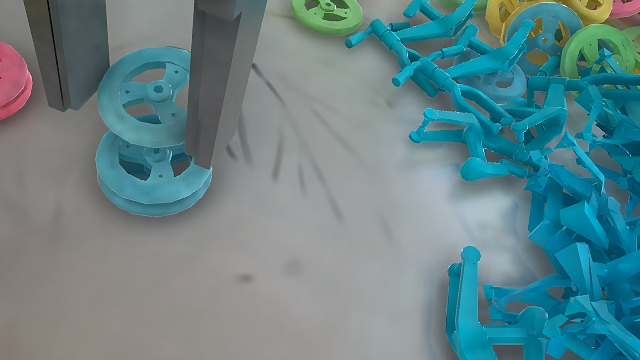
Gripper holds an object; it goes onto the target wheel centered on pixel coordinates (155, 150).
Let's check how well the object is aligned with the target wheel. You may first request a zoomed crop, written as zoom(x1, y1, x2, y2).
zoom(70, 40, 310, 280)
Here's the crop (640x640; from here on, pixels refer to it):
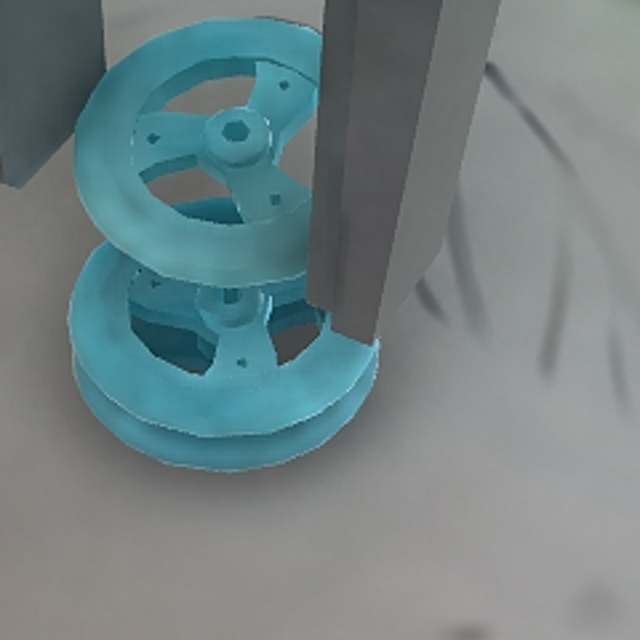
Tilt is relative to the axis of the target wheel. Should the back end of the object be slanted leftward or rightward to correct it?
It should be slanted rightward.
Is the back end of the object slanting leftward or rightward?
It slants leftward.
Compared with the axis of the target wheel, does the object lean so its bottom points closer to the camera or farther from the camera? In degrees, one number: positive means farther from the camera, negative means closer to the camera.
+11
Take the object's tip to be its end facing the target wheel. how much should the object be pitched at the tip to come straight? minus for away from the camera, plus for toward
+11°
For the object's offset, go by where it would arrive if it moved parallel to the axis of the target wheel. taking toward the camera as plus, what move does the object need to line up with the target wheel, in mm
+7.4 mm
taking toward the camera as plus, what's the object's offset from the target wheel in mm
-7.4 mm
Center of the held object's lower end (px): (243, 162)
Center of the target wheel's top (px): (229, 294)
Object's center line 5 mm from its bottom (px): (235, 131)
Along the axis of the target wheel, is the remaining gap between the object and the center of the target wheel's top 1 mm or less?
No
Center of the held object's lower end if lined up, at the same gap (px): (224, 216)
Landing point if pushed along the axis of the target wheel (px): (246, 240)
